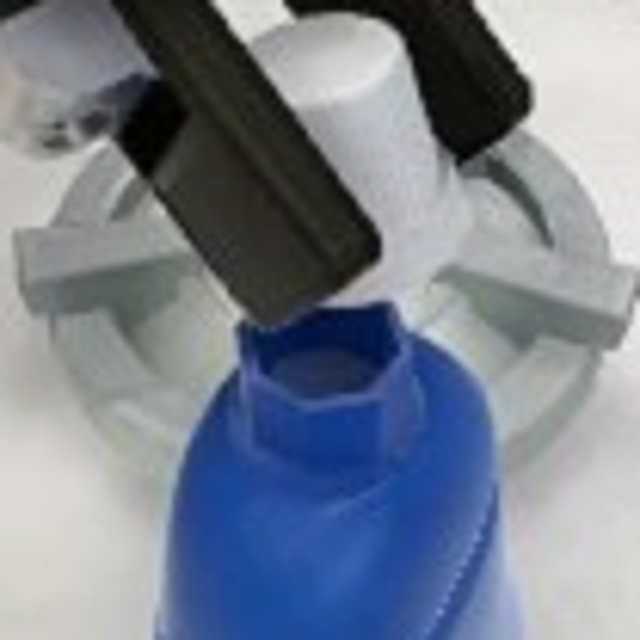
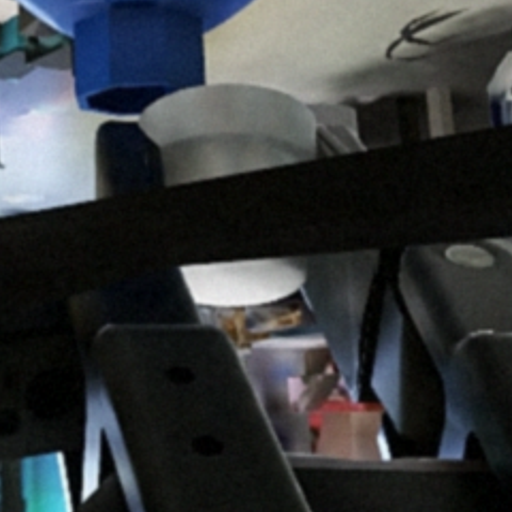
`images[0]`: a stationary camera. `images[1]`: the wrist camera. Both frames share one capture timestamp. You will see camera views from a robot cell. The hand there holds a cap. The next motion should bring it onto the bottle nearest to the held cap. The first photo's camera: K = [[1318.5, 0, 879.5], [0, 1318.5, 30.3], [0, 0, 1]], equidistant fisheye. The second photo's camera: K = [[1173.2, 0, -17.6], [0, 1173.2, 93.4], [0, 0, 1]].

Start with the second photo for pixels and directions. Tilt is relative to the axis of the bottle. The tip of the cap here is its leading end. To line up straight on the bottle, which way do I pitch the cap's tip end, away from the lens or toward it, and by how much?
Toward the lens, 15.1°
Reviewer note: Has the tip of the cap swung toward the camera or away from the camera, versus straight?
The tip has swung 15.1° away from the camera.
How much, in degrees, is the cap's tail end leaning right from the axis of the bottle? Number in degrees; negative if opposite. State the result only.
-0.2
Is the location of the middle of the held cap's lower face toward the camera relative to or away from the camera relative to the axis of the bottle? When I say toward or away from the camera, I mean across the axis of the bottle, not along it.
toward
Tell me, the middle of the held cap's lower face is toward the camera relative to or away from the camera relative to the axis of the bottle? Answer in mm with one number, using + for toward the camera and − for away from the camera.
+2.4
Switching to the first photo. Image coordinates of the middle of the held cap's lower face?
(359, 236)
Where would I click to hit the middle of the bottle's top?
(323, 339)
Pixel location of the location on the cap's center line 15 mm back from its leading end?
(331, 124)
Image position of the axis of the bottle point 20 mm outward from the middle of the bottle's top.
(321, 205)
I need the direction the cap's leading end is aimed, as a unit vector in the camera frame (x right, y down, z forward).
[-0.01, 0.87, 0.49]
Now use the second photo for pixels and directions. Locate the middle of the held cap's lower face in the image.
(224, 126)
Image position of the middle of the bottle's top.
(141, 100)
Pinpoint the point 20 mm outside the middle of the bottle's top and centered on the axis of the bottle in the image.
(146, 236)
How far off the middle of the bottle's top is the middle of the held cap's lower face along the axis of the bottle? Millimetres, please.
5.0 mm
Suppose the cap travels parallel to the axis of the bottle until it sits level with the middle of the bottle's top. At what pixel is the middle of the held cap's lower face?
(222, 92)
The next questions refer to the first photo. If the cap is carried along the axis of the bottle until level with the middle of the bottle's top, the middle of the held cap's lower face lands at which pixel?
(358, 267)
